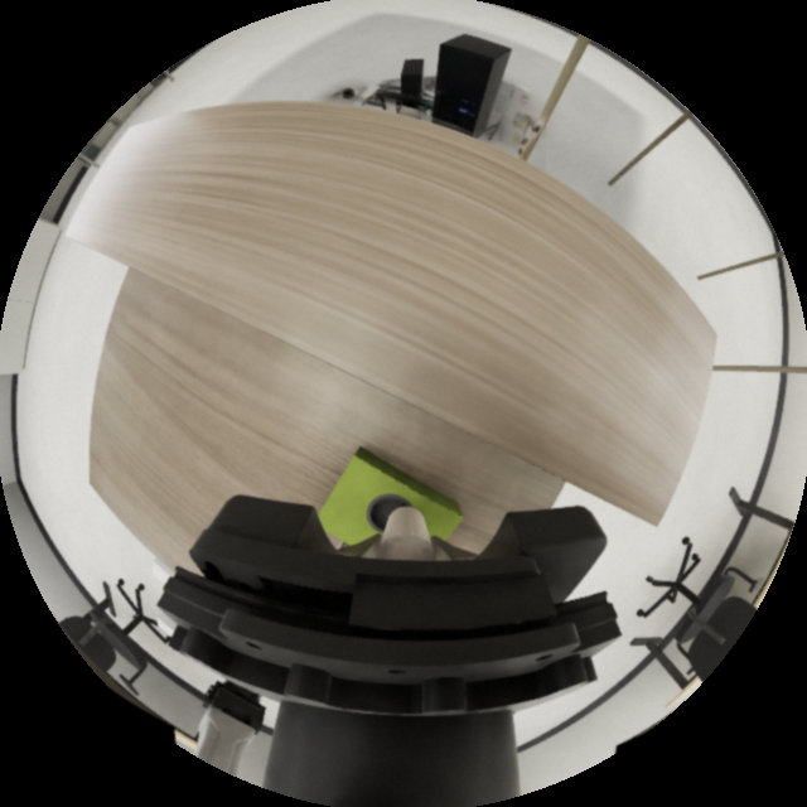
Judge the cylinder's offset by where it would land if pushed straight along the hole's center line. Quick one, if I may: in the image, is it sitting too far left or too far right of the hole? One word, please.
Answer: right
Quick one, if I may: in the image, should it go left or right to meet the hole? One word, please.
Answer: left
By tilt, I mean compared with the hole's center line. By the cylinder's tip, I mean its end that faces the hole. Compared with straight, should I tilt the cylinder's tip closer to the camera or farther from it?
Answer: Closer to the camera.
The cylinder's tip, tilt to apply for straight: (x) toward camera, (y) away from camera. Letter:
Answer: x
